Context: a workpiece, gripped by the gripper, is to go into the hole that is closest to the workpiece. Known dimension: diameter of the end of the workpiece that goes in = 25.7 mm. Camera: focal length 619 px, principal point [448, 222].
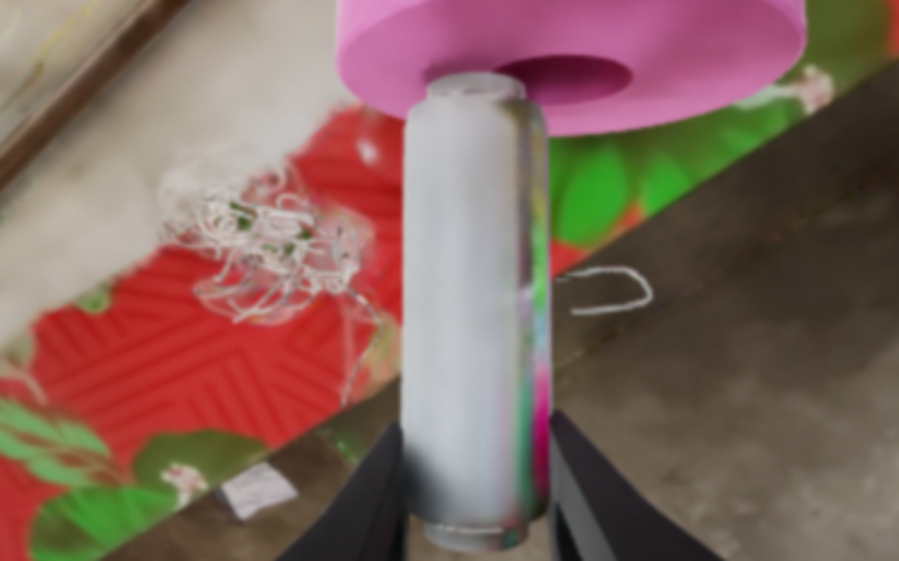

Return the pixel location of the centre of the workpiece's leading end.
[476, 89]

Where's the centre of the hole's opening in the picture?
[556, 83]

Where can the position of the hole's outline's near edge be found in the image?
[561, 54]

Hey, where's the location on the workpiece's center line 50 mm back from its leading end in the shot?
[476, 369]

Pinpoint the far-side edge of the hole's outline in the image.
[552, 105]

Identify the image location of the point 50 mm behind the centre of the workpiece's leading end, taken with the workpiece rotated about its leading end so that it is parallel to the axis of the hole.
[474, 369]

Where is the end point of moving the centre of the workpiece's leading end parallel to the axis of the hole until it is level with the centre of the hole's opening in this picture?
[476, 77]

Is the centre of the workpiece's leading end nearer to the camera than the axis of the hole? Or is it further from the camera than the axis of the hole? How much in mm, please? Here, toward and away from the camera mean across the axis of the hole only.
Nearer, 4.5 mm

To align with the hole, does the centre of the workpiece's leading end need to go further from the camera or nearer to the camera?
Further

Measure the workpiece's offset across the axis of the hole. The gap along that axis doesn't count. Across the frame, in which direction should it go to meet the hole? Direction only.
right

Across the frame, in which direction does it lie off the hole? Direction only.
left

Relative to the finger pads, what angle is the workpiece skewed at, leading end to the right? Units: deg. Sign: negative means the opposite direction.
1.5
